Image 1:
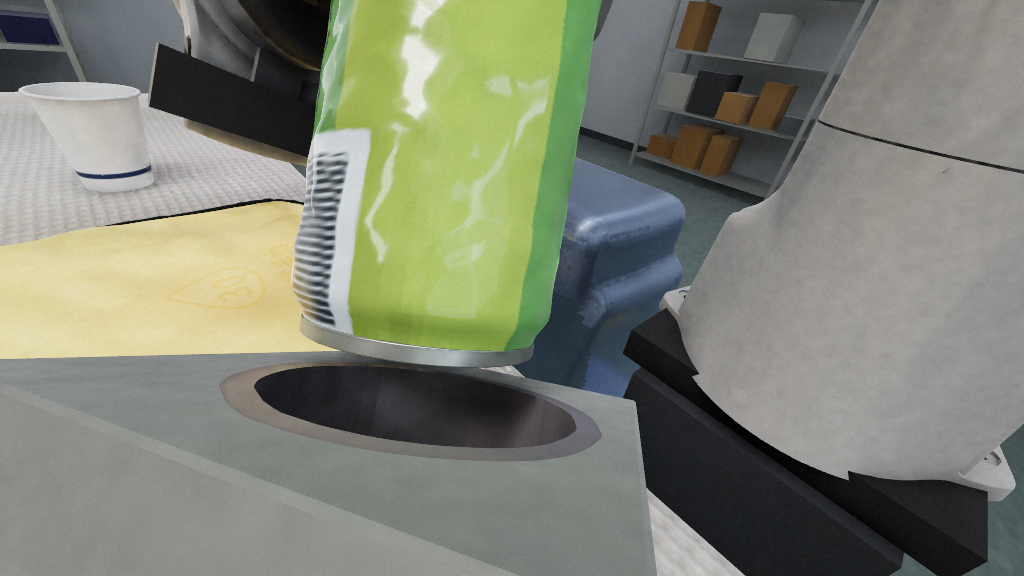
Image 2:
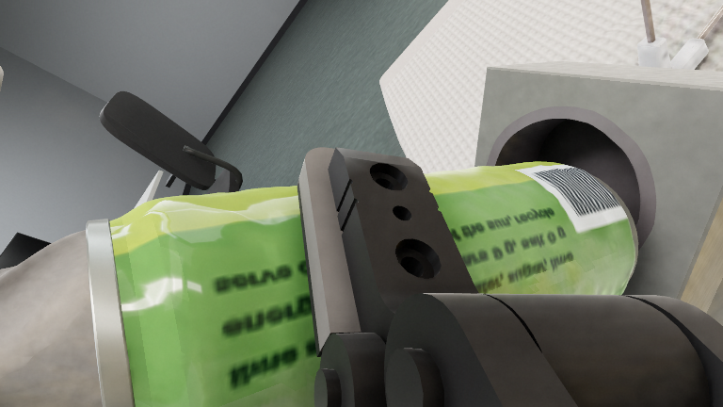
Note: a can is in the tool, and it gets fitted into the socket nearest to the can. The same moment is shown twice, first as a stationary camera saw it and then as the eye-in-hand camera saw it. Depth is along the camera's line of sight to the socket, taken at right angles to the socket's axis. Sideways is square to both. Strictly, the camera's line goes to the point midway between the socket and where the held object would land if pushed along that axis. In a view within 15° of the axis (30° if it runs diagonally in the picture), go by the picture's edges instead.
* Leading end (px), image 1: x=423, y=337
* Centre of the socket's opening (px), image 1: x=428, y=395
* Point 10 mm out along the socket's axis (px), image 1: x=438, y=344
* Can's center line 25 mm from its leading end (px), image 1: x=439, y=232
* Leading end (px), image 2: x=558, y=237
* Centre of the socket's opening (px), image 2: x=554, y=194
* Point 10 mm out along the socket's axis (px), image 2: x=539, y=199
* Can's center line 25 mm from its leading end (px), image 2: x=516, y=249
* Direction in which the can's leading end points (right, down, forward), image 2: [0.83, -0.12, 0.54]
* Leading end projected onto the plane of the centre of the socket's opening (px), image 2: x=572, y=230
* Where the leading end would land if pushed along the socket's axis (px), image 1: x=415, y=379
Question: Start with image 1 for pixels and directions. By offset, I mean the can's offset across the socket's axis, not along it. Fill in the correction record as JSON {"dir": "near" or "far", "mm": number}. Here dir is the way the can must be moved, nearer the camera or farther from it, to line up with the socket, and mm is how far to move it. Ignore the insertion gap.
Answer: {"dir": "near", "mm": 14.8}
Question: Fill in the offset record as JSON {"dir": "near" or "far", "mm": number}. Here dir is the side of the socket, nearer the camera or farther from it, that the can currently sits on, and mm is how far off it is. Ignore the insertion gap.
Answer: {"dir": "far", "mm": 14.8}
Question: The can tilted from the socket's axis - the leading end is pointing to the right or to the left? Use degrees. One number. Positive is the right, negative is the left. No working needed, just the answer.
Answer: 2
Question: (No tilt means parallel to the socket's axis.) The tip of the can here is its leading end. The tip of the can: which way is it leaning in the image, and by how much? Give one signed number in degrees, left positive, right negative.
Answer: -2°
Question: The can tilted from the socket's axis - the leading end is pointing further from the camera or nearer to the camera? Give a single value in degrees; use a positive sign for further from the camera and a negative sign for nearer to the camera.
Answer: 7
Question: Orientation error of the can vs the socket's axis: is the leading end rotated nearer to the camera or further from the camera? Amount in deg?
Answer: 7° further
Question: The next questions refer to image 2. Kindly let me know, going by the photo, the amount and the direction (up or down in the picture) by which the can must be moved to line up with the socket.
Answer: Up, 15.1 mm
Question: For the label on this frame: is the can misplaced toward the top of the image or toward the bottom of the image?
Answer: Bottom
